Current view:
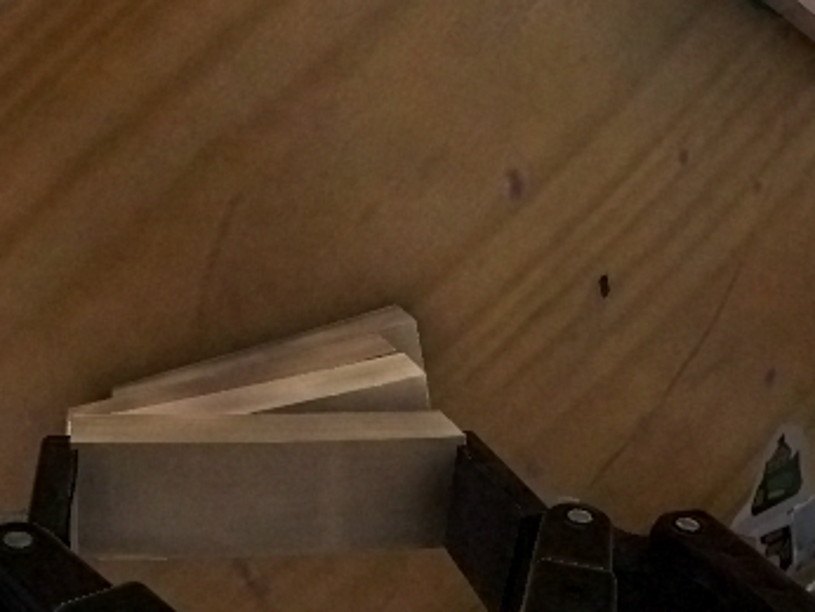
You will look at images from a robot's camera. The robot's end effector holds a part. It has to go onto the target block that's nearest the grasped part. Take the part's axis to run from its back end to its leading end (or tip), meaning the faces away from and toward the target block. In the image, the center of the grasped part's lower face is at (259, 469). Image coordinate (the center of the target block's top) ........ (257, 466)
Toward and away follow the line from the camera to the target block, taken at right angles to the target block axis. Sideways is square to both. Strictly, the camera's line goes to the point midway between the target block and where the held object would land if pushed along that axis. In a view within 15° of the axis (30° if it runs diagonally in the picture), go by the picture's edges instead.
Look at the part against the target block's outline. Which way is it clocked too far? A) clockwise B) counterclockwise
A

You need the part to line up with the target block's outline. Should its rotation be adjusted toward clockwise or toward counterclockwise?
It should be adjusted toward counterclockwise.

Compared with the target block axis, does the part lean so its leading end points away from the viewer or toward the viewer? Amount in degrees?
2° away

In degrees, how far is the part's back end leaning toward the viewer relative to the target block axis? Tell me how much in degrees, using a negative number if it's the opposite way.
2

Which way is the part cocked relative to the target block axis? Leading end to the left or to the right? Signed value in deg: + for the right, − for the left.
-1

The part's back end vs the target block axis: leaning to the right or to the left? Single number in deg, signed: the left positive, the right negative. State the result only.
-1

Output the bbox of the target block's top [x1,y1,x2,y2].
[62, 371, 435, 552]

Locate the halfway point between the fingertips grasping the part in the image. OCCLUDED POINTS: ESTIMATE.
(257, 461)

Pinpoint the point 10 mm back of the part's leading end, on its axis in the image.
(268, 490)

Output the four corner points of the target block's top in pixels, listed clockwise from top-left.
(62, 447), (427, 371), (435, 478), (89, 552)

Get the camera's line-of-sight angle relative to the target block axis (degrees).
28

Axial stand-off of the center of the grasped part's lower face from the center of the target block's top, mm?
2 mm

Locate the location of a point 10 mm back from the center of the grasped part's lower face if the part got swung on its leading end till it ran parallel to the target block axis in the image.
(268, 492)

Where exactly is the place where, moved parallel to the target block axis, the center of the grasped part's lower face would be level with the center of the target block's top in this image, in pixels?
(258, 465)
